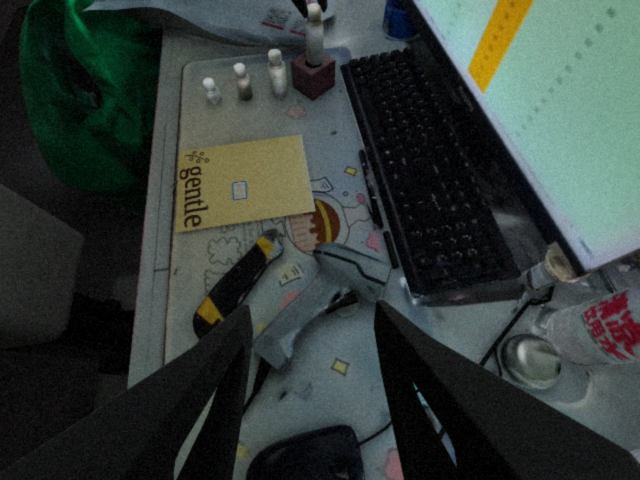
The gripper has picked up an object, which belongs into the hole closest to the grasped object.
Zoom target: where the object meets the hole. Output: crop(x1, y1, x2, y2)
crop(260, 0, 360, 100)
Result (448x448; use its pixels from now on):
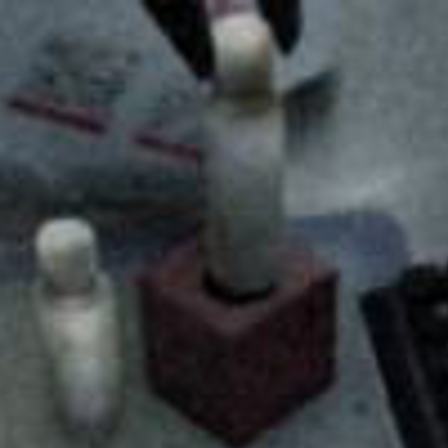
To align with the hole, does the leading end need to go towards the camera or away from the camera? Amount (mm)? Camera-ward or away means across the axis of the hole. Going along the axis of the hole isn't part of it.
Hard to tell from this view: somewhere between 5.0 mm towards and 7.0 mm away. I'd look again from closer, or from another side.
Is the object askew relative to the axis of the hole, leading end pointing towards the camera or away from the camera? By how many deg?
Away, 1°
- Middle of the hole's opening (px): [239, 280]
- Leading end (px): [247, 272]
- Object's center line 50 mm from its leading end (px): [243, 129]
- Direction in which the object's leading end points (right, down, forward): [0.02, 0.41, 0.91]
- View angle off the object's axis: 55°
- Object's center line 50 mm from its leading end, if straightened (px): [242, 127]
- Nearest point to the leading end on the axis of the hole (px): [239, 265]
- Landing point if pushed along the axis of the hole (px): [248, 287]
